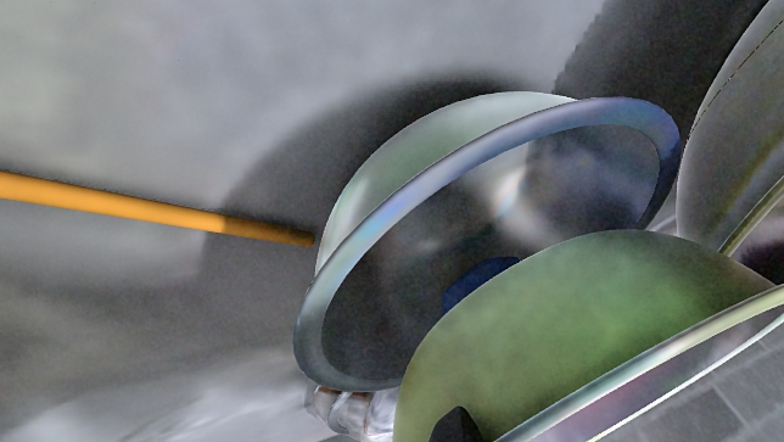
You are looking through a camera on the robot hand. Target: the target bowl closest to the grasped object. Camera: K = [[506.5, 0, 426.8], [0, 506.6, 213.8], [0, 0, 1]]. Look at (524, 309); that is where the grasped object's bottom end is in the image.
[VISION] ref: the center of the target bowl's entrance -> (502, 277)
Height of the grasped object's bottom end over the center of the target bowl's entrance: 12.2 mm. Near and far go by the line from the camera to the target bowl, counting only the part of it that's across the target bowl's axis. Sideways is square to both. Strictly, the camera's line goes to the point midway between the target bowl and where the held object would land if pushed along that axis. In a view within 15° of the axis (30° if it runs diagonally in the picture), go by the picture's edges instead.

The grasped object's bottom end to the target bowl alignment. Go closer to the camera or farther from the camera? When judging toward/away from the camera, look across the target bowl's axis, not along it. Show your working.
Leading end at (524, 309), target bowl at (502, 277)
Gap along the axis ≈ 12.2 mm
Pushed straight in, it lands at (509, 286)
Its miss has a component of 11.2 px farther from the camera
Scale that way ≈ 0.91 px/mm
Offset = 11.2 / 0.91 = 12.3 mm
Final answer: Closer
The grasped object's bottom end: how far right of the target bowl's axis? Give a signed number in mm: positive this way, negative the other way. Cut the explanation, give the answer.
0.3
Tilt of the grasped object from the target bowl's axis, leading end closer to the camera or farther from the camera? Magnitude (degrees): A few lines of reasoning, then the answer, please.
If it were straight, the grasped object would be seen about 72° from end-on
It's seen about 73° from end-on
Its tail end leans 73 - 72 = 1° farther from the camera, so its leading end points closer to the camera
Final answer: 1° closer
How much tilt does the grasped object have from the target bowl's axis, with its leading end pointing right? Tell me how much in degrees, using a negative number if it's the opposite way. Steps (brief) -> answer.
Leading end at (524, 309)
50 mm back along its center line: (597, 425)
If it were straight, that would be at (601, 422)
The difference has a component of 4.3 px left
At about 2.78 px/mm, that's 4.3 / 2.78 = 1.5 mm
Its tail end leans asin(1.5 / 50) = 2° that way, so its leading end points right
Final answer: 2
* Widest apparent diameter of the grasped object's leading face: 256 px
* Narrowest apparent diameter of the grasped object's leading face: 78 px
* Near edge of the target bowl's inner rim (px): (442, 188)
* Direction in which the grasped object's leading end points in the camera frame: [-0.43, -0.74, 0.52]
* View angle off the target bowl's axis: 68°
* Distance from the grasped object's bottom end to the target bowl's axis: 12.3 mm
